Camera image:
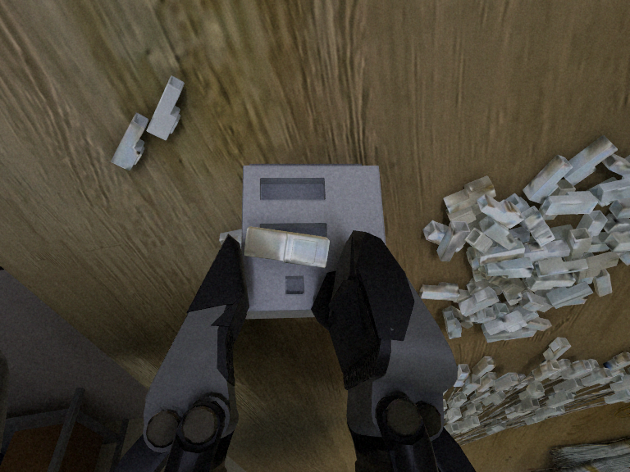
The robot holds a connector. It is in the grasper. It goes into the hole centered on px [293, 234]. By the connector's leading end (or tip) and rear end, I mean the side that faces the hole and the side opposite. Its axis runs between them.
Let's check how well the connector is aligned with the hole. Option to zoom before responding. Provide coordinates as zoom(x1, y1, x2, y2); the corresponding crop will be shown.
zoom(220, 190, 360, 330)
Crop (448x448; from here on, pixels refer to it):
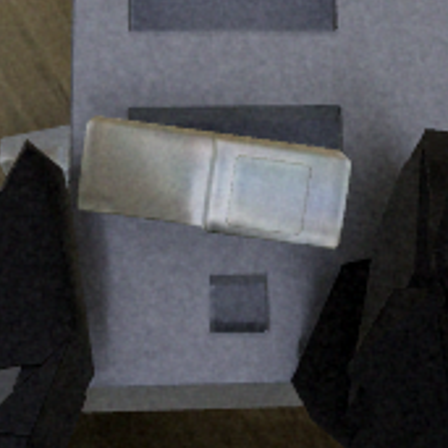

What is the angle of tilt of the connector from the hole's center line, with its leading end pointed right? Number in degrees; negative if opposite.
-2

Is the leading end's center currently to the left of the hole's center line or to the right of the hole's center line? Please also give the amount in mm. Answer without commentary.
left, 2.5 mm

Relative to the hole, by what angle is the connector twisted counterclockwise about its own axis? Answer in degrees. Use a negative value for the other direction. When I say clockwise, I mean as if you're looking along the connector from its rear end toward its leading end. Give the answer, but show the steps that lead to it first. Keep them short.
Across its leading end, its midline runs from (86, 158) to (335, 192)
Matched to the hole, that would run from (85, 177) to (337, 173)
So it's rolled about 9° clockwise
Answer: -9

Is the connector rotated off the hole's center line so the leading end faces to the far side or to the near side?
far side

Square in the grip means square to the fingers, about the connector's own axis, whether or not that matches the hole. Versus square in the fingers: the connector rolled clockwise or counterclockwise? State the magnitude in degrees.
clockwise, 8 degrees

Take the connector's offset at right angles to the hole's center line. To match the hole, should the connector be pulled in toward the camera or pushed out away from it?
Pushed out

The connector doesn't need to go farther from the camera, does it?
Yes, it does.

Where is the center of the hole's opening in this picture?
(235, 143)

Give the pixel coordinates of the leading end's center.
(212, 175)

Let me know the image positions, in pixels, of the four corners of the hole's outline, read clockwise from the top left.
(127, 106), (341, 104), (344, 180), (126, 183)

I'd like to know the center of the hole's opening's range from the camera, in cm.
16.3 cm

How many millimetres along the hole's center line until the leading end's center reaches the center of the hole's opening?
25.3 mm

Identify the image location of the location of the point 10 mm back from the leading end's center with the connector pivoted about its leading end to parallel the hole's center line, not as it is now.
(212, 145)

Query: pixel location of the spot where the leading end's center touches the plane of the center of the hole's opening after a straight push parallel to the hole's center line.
(210, 234)
